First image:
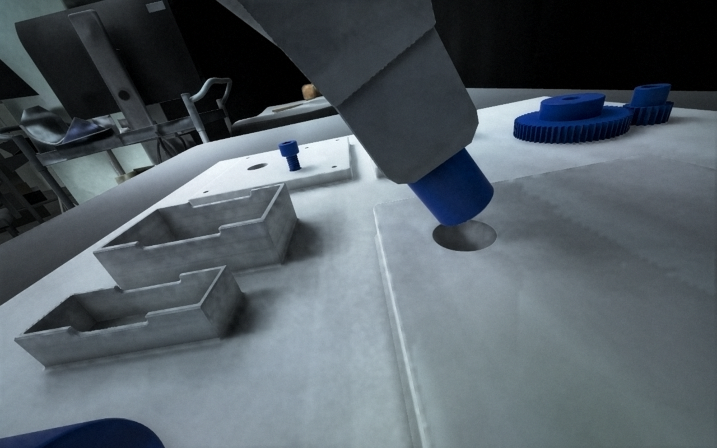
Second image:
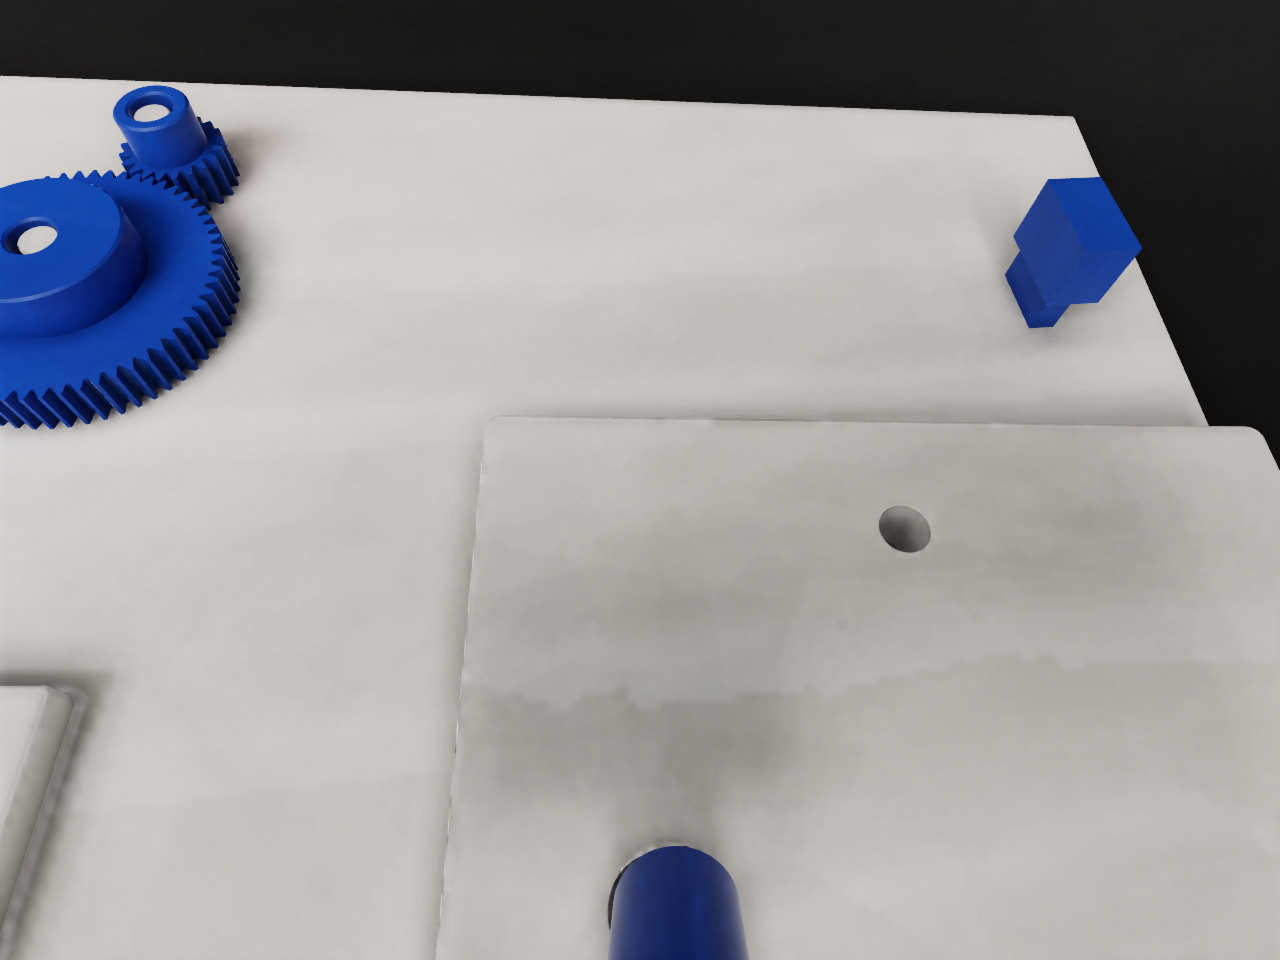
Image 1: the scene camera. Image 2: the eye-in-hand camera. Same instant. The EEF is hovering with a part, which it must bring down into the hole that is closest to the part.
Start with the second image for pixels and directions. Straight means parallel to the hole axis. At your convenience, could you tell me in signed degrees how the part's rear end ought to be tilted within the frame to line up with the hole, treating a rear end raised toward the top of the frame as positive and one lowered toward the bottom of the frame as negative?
+31°

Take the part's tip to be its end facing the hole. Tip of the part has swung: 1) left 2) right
2
